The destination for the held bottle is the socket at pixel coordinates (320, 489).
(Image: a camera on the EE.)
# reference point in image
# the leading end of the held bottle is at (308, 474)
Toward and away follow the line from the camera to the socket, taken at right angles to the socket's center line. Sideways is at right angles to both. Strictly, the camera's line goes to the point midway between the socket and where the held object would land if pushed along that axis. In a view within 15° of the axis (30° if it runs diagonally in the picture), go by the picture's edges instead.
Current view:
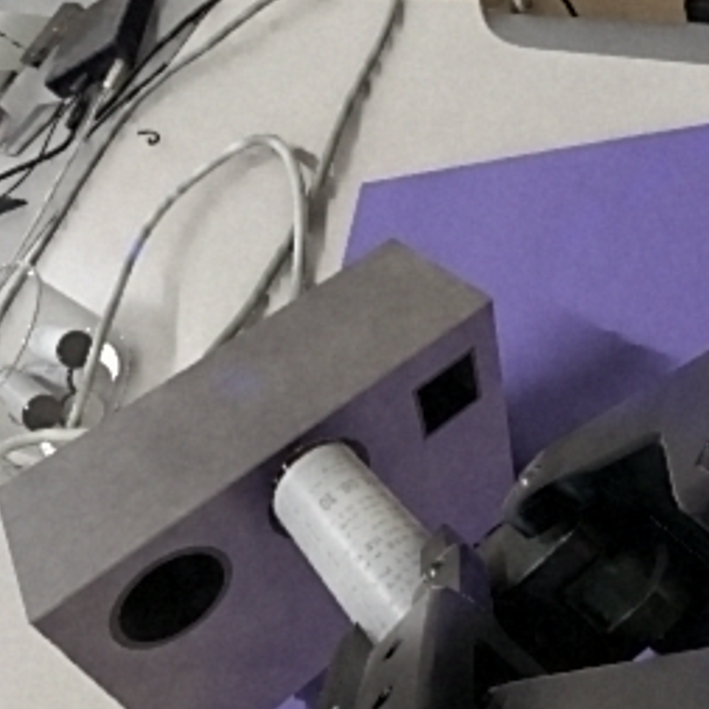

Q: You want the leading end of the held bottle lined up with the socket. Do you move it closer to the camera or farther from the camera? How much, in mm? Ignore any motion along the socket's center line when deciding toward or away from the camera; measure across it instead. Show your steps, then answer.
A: Leading end at (308, 474), socket at (320, 489)
Gap along the axis ≈ 5.5 mm
Pushed straight in, it lands at (296, 460)
Its miss has a component of 37.4 px closer to the camera
Scale that way ≈ 2.29 px/mm
Offset = 37.4 / 2.29 = 16.3 mm
=> Farther, 16.3 mm
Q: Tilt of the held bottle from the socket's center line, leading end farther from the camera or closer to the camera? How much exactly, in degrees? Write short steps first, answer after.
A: If it were straight, the held bottle would be seen about 54° from end-on
It's seen about 54° from end-on
Its tail end leans 54 - 54 = 0°
=> 0 degrees
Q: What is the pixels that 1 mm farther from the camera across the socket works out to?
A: 2.2
